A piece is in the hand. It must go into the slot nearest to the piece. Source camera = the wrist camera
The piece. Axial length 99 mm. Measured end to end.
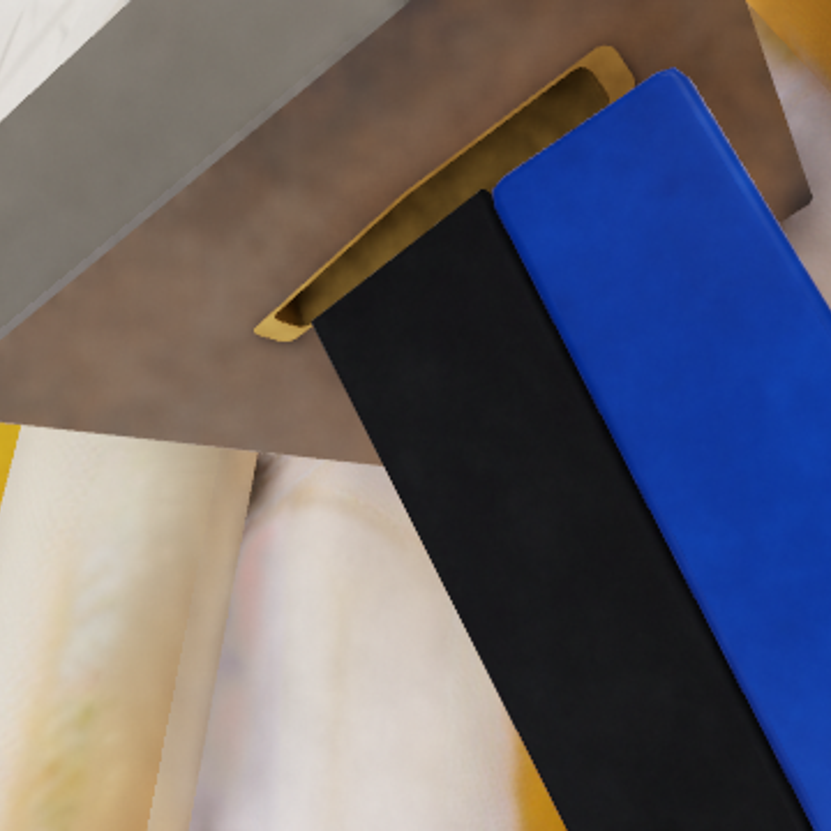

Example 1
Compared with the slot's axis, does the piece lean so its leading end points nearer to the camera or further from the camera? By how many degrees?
9 degrees nearer

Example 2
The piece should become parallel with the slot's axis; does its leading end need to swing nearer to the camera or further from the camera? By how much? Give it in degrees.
9 degrees further

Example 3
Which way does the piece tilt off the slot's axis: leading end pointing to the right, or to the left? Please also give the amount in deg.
3 degrees left

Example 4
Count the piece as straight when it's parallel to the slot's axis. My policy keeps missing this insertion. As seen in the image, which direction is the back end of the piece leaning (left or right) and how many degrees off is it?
Right, 3 degrees

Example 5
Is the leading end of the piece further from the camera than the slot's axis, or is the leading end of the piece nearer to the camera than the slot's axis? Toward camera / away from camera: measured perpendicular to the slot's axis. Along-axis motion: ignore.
nearer

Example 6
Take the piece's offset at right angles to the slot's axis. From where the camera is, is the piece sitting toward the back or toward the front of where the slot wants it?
front

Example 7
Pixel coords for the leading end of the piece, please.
(481,201)

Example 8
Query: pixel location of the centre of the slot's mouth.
(429,209)

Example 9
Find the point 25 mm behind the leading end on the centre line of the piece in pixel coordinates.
(593,413)

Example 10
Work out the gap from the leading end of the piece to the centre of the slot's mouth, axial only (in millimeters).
9

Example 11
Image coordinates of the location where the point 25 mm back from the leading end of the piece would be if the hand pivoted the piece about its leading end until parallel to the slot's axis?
(576,407)

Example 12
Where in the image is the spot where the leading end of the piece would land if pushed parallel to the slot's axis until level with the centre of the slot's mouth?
(452,136)

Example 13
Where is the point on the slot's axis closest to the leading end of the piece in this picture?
(455,270)
